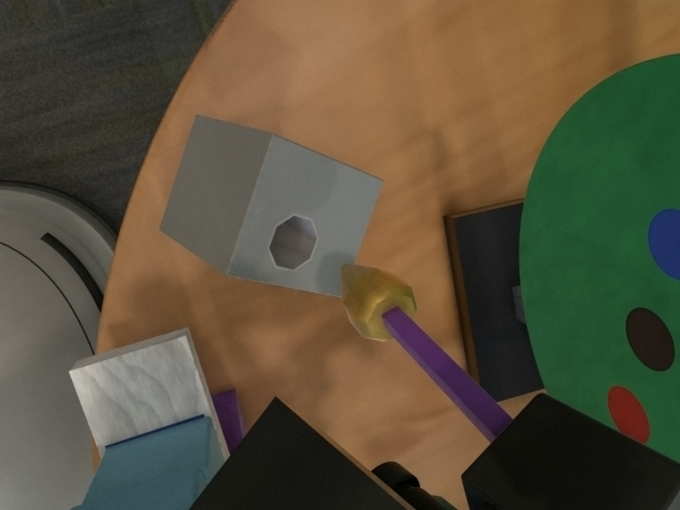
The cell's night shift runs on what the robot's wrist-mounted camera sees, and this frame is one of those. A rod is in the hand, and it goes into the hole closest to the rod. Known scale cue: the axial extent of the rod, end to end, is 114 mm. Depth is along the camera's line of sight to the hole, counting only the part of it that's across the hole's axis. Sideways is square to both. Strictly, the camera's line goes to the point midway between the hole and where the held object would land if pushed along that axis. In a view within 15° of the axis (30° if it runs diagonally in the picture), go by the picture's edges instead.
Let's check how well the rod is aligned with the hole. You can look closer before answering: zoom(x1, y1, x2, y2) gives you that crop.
zoom(190, 160, 540, 510)
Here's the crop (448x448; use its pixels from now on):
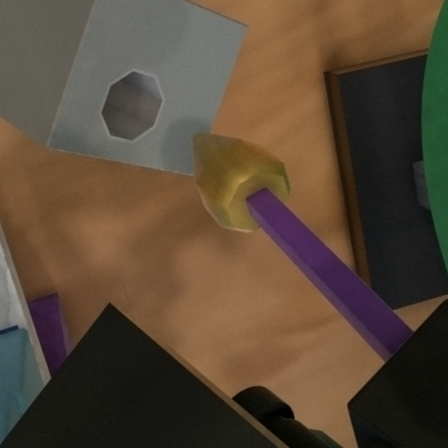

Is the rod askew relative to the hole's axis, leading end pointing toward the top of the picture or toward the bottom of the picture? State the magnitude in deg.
12° up

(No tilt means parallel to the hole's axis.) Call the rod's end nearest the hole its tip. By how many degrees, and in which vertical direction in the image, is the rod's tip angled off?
12° up

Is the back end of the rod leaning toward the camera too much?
Yes

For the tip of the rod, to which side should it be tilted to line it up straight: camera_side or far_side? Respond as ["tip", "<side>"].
["tip", "camera_side"]

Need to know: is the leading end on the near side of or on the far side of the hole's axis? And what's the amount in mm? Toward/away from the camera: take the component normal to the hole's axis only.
1 mm to the far side
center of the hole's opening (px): (132, 106)
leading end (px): (199, 139)
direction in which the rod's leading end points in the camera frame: [-0.41, -0.41, 0.81]
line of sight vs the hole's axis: 38°
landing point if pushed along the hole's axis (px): (134, 107)
